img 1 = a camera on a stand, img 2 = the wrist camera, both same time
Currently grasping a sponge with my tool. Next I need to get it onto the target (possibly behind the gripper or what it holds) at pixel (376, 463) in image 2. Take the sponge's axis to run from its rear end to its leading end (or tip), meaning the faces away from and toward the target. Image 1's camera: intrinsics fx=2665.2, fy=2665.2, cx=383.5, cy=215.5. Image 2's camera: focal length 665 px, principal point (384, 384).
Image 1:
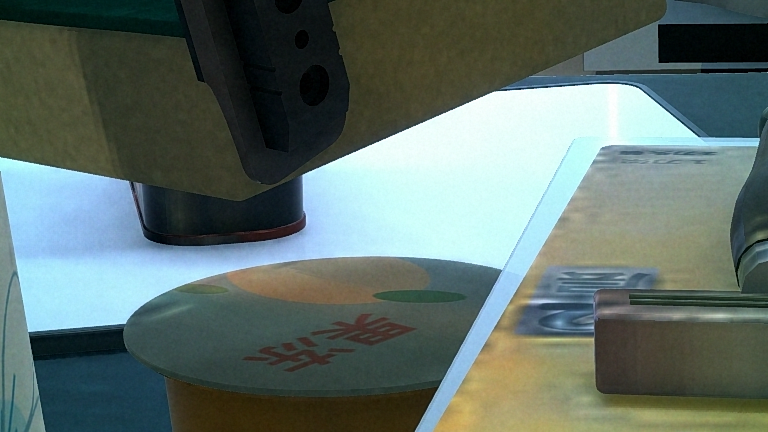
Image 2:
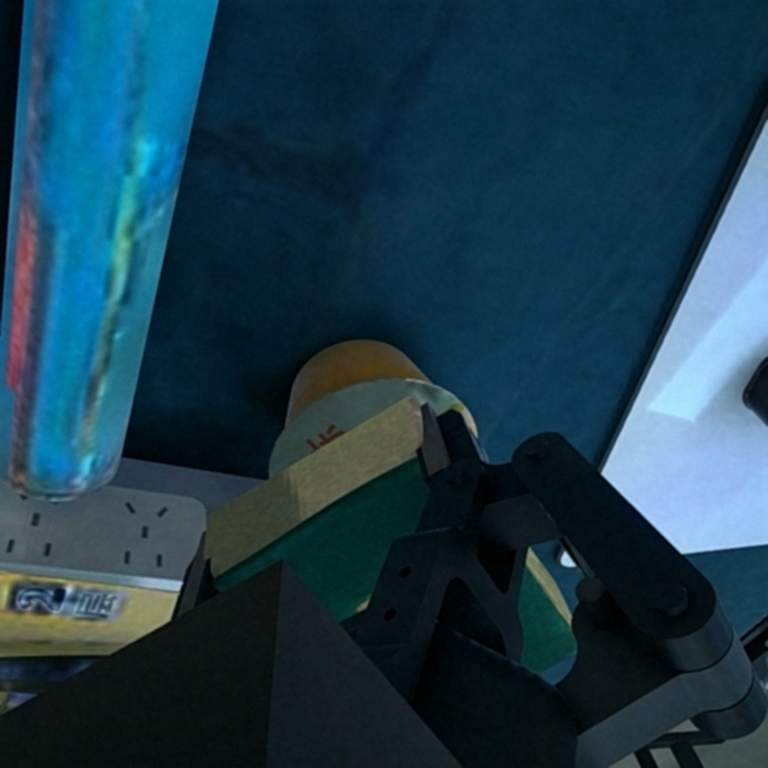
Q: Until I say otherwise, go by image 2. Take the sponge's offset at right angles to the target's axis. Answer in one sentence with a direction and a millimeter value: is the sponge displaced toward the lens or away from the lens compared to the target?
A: It is displaced 2 mm toward the lens.
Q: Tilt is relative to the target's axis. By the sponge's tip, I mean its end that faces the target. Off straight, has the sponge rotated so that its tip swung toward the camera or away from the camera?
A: Away from the camera
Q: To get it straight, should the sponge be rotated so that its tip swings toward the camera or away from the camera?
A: Toward the camera
